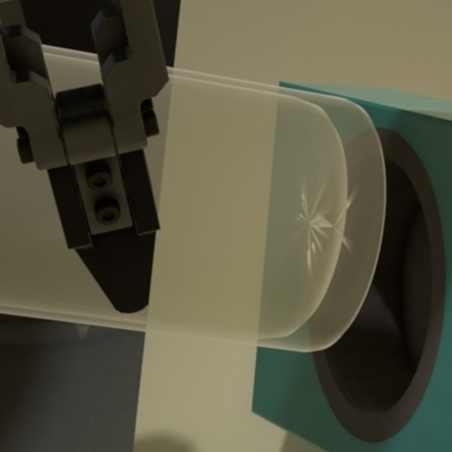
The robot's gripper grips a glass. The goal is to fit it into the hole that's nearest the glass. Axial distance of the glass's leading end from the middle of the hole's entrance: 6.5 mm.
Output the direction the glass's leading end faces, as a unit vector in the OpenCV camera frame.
[0.91, 0.13, 0.40]
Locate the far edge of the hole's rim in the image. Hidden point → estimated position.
[317, 282]
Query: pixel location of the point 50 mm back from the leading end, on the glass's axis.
[144, 197]
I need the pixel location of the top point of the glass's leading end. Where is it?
[353, 106]
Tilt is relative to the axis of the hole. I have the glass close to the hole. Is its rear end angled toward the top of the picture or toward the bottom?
Top
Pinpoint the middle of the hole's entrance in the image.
[372, 285]
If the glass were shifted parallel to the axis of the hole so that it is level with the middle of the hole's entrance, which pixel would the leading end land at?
[362, 228]
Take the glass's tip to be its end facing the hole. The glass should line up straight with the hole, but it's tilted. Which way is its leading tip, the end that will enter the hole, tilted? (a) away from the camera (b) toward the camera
b
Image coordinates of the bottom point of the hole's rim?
[368, 414]
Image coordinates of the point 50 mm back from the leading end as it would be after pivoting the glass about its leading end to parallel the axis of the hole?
[145, 221]
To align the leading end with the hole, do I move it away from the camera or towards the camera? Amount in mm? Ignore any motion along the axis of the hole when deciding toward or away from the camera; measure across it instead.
Towards, 6.3 mm
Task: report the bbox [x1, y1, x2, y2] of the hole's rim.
[317, 155, 431, 414]
